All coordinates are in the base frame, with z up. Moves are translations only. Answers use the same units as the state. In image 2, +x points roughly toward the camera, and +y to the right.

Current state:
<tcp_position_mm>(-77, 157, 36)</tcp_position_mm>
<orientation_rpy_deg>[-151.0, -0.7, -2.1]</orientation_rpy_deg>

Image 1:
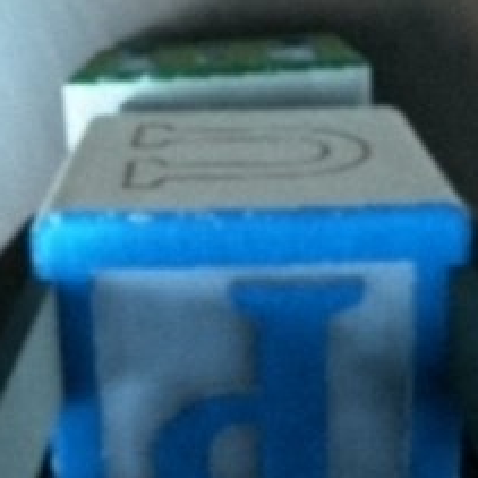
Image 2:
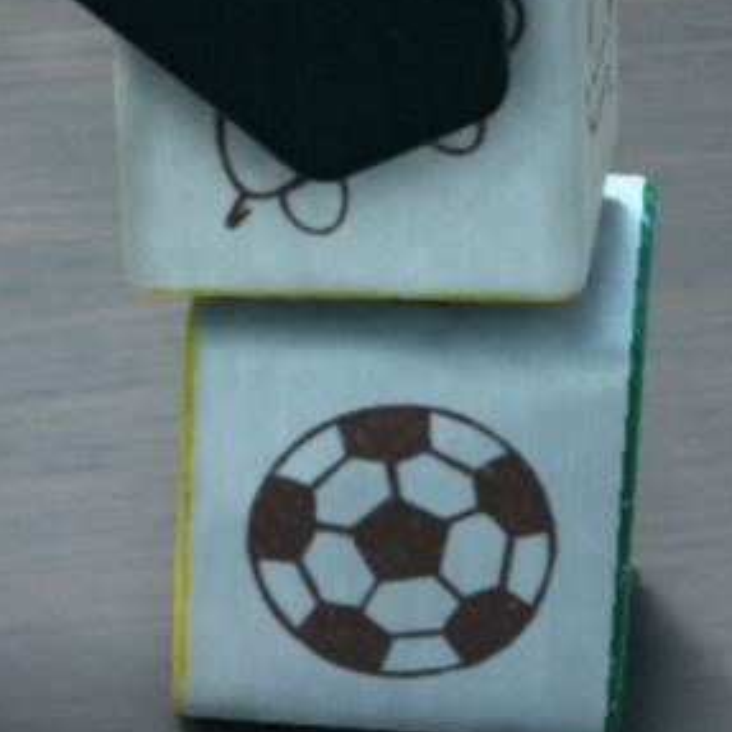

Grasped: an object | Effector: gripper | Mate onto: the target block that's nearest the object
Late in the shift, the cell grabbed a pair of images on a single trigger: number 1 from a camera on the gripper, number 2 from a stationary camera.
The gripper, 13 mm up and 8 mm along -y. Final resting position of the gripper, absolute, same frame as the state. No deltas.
(-77, 149, 49)

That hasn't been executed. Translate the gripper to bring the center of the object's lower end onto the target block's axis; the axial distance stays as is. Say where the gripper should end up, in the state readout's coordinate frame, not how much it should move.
(-79, 160, 36)
